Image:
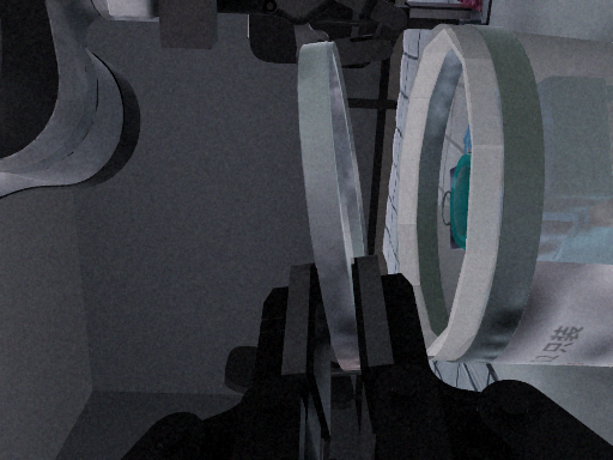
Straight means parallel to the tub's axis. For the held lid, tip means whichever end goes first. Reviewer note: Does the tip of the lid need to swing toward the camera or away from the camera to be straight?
The tip needs to swing 9° away from the camera.
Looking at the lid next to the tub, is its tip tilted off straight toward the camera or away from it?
Its tip is tilted off toward the camera.
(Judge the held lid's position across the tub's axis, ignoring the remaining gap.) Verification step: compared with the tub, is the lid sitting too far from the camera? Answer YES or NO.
YES
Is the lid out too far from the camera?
Yes
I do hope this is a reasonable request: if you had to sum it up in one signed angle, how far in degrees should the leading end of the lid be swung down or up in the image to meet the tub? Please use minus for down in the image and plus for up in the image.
-9°
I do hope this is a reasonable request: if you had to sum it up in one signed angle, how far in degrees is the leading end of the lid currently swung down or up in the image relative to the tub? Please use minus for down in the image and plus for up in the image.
+9°
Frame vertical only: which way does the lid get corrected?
Toward the top
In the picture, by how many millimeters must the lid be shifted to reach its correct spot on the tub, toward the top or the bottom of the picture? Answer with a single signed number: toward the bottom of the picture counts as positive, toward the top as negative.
-5.2 mm
